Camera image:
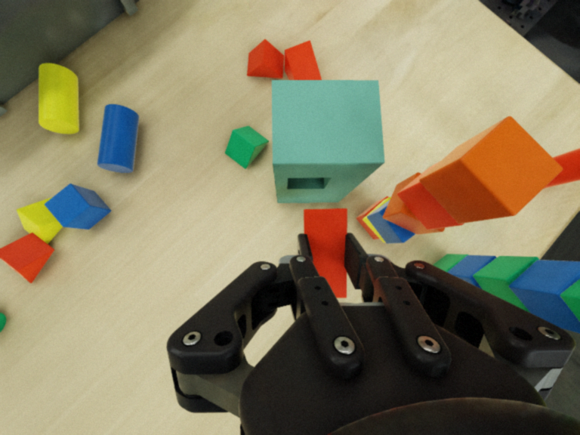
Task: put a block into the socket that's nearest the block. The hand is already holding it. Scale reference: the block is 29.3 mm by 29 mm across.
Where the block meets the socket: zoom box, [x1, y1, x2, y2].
[240, 120, 410, 290]
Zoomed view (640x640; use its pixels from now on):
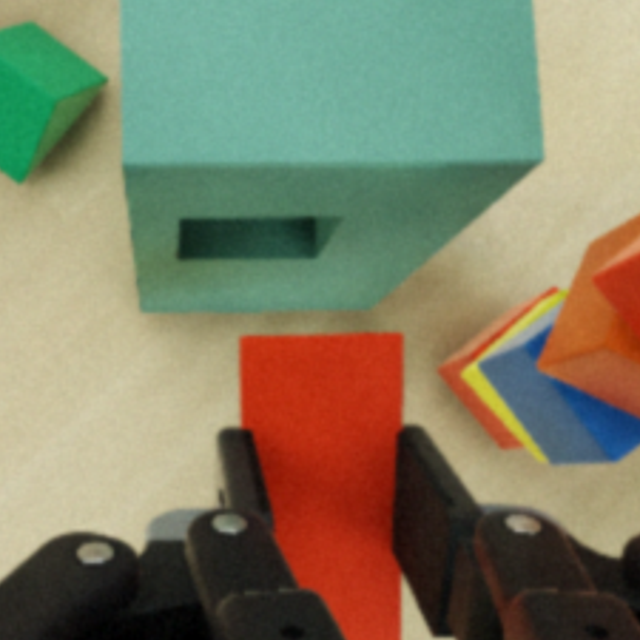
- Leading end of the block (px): [314, 359]
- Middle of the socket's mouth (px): [254, 240]
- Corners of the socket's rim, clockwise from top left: [179, 218], [344, 216], [316, 258], [177, 260]
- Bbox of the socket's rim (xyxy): [177, 216, 344, 260]
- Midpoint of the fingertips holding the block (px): [315, 471]
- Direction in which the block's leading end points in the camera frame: [0.00, -0.95, 0.32]
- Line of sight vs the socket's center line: 74 deg
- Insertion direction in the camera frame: [-0.02, -0.99, 0.13]
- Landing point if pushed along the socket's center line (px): [309, 236]
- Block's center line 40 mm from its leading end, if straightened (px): [322, 569]

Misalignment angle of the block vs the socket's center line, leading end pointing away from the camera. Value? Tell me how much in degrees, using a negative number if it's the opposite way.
11

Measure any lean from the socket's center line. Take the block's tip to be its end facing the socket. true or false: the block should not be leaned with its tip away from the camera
true

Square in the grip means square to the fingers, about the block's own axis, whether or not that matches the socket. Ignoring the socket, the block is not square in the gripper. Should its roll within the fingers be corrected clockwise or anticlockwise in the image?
Clockwise

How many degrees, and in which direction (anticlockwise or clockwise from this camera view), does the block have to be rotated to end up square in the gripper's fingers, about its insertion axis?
5°, clockwise
